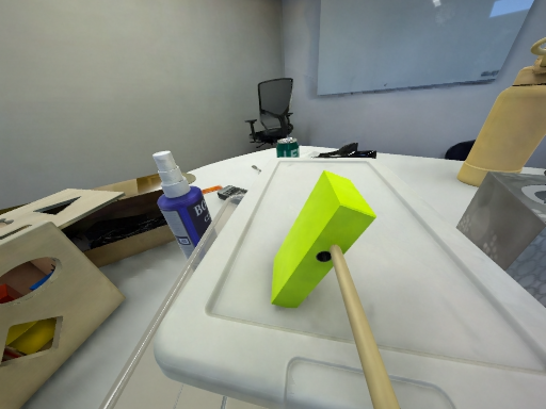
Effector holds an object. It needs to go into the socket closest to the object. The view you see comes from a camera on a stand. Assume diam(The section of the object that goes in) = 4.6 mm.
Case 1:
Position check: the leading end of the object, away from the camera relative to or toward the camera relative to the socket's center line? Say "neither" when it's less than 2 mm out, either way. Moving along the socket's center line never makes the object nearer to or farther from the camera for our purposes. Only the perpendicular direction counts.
toward
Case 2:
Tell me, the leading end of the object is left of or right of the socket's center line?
right
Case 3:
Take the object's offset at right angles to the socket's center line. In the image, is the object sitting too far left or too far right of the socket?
Right
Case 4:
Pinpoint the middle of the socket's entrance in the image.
(324,256)
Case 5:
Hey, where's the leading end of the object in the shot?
(334,247)
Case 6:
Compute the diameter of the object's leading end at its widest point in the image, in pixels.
11 px
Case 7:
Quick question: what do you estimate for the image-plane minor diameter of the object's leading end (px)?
8 px
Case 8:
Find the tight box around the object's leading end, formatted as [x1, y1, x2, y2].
[328, 243, 339, 251]
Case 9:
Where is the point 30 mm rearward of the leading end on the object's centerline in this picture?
(361,329)
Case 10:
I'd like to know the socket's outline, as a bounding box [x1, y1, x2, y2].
[317, 251, 331, 261]
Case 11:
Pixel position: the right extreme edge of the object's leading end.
(339,246)
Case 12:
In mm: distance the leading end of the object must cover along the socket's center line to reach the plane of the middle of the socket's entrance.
2 mm
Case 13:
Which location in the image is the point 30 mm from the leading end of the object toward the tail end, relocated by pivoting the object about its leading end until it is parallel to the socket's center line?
(360,332)
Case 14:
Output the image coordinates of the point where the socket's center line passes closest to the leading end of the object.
(324,259)
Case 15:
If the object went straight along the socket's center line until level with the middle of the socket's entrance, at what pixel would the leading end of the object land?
(333,244)
